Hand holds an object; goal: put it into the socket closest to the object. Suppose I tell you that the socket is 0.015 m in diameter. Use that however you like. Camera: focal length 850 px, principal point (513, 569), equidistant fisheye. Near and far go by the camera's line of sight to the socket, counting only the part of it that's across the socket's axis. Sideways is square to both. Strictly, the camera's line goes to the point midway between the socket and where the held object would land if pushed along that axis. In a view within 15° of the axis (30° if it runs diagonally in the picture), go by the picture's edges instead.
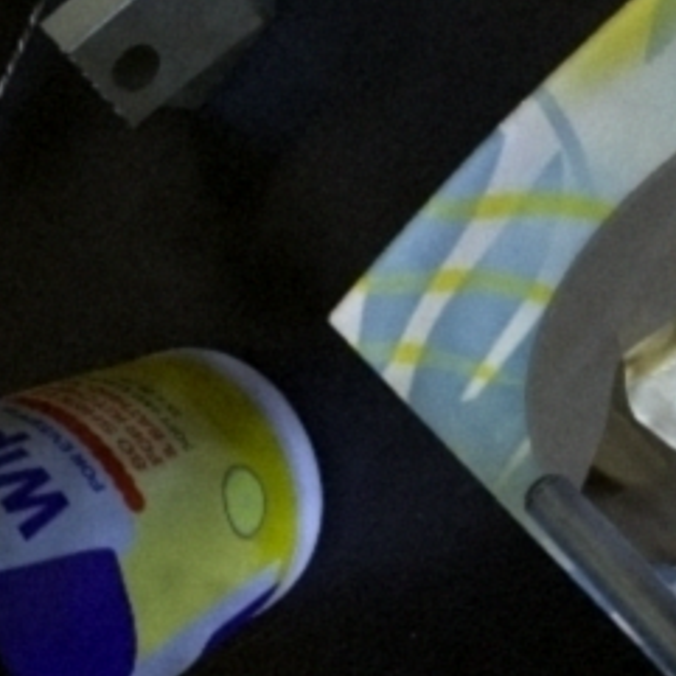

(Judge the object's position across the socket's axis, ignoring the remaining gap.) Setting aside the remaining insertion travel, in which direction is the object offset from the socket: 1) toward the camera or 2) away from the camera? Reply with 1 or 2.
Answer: 2
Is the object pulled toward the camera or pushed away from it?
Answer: pushed
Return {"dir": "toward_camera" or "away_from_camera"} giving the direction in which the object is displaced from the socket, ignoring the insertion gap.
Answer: {"dir": "away_from_camera"}
